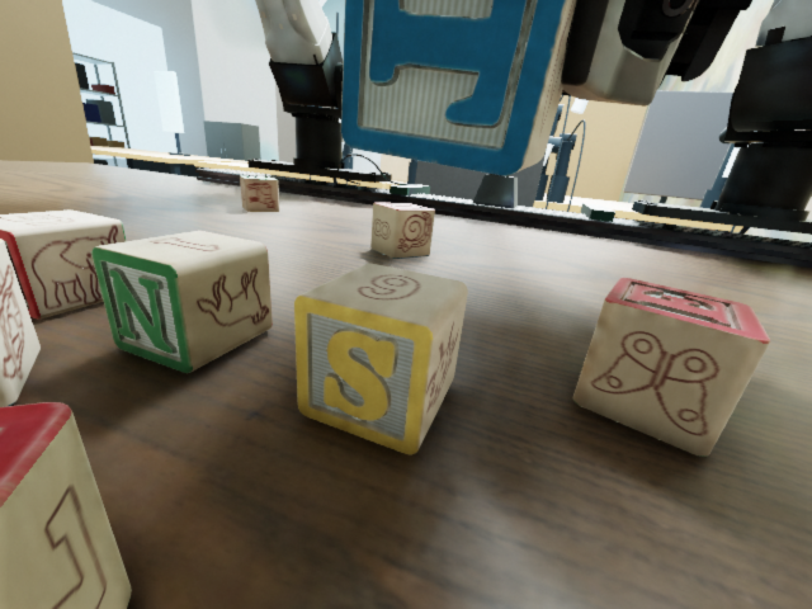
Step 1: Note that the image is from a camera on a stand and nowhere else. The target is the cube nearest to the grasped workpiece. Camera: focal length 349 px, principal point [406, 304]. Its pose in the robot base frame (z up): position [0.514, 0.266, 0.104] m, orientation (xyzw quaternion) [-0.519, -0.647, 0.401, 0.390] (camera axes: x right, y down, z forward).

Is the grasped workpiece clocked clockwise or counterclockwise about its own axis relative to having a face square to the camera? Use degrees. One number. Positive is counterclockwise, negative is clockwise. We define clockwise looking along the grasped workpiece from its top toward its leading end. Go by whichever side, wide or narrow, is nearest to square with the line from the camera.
-17
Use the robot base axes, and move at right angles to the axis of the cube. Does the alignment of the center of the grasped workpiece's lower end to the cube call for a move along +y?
No
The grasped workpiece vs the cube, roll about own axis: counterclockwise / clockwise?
Clockwise
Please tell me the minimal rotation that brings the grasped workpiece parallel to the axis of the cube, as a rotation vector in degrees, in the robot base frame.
[3, -5, 0]
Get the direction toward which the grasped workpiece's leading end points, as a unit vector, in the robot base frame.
[-0.10, -0.05, -0.99]
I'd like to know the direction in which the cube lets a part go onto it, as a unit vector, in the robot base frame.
[0.00, 0.00, -1.00]
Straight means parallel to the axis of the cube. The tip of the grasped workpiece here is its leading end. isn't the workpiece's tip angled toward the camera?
no
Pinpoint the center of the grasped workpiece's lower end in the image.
[451, 158]
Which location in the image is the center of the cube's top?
[390, 286]
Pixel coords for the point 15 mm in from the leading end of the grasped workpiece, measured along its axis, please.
[467, 63]
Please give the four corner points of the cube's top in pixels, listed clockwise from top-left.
[293, 293], [365, 261], [468, 281], [431, 327]
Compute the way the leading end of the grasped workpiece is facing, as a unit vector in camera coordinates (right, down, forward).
[-0.12, 0.88, 0.47]
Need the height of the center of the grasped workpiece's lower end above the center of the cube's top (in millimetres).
27.4
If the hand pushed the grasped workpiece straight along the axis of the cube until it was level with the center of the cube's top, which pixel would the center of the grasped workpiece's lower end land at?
[434, 293]
